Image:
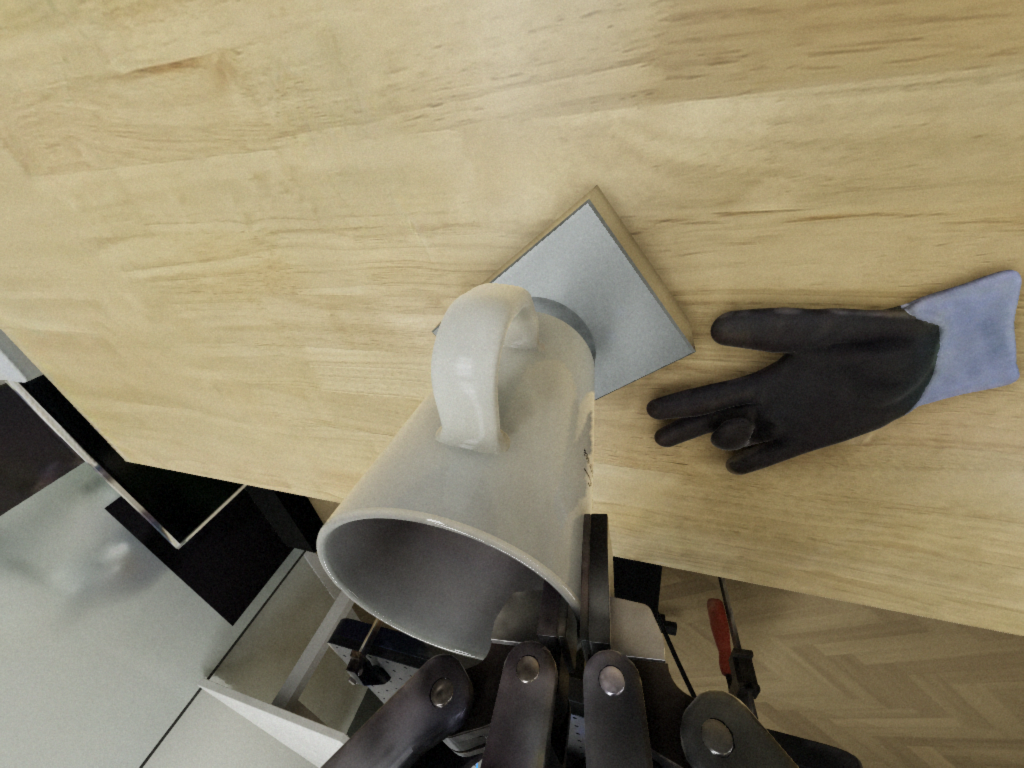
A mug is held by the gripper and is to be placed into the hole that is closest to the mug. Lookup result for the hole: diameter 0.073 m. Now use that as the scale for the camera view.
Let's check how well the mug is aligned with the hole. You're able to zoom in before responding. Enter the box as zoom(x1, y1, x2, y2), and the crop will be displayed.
zoom(330, 140, 810, 620)
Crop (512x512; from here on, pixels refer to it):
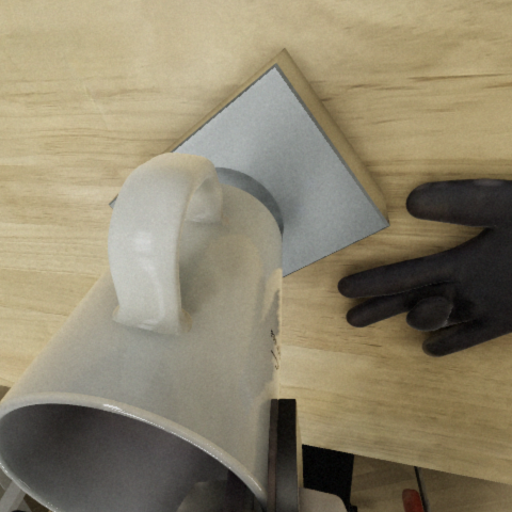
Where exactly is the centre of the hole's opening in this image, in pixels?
(220, 226)
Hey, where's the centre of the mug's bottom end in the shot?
(215, 240)
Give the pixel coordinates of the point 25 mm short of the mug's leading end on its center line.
(204, 270)
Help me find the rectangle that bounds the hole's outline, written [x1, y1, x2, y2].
[161, 167, 283, 276]
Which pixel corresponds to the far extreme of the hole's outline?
(201, 270)
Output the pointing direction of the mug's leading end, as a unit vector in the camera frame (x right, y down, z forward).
[0.24, -0.59, 0.77]
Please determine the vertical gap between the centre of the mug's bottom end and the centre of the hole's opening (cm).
2.8
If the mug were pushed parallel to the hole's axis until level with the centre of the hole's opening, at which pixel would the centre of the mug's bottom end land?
(226, 215)
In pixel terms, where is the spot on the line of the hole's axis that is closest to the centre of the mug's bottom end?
(208, 252)
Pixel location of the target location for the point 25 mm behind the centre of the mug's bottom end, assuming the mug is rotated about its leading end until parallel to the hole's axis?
(203, 269)
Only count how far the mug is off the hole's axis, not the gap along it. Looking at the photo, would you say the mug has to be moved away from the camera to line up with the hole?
Yes
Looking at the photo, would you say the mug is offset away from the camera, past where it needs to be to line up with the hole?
No
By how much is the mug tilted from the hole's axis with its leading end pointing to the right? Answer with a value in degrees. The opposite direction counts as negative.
-2
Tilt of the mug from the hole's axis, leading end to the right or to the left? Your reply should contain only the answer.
Left
